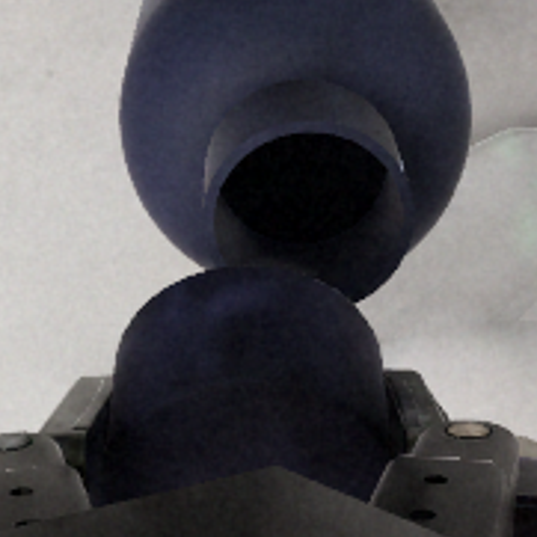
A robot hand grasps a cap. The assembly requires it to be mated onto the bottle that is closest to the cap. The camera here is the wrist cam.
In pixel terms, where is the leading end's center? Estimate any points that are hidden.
(249, 371)

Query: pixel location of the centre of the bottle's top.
(308, 222)

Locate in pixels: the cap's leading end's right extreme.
(382, 363)

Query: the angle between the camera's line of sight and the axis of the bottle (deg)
25

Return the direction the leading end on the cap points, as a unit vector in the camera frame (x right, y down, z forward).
[-0.03, -0.64, 0.77]

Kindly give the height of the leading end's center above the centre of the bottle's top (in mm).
24.7

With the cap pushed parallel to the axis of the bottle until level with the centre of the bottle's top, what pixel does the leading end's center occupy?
(247, 297)

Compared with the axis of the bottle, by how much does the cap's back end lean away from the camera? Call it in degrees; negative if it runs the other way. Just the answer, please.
8

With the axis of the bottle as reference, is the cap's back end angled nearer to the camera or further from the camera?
Further

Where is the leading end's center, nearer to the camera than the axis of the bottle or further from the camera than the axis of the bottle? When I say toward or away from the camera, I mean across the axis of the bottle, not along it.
Further

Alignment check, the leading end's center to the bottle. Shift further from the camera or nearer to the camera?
Nearer

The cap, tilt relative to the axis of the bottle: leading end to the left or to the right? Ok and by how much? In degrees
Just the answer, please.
1° right

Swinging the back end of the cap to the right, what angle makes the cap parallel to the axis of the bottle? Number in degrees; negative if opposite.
1

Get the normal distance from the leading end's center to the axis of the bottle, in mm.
17.9
